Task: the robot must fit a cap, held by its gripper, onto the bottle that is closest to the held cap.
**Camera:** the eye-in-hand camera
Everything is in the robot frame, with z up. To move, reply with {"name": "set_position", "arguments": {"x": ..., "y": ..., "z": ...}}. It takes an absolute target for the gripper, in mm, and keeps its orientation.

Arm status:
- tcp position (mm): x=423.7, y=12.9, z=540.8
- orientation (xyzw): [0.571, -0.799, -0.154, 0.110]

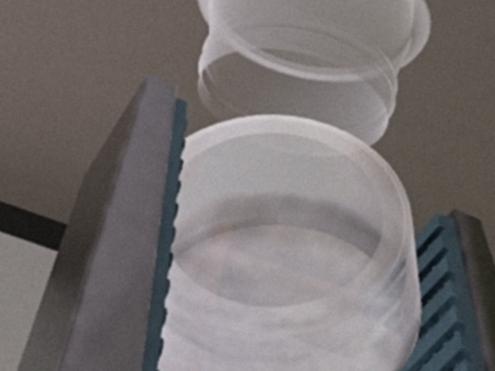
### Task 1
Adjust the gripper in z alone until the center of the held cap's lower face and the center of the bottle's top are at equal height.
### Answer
{"name": "set_position", "arguments": {"x": 423.7, "y": 12.9, "z": 516.6}}
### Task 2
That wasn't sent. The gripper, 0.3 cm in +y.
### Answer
{"name": "set_position", "arguments": {"x": 423.7, "y": 15.9, "z": 540.8}}
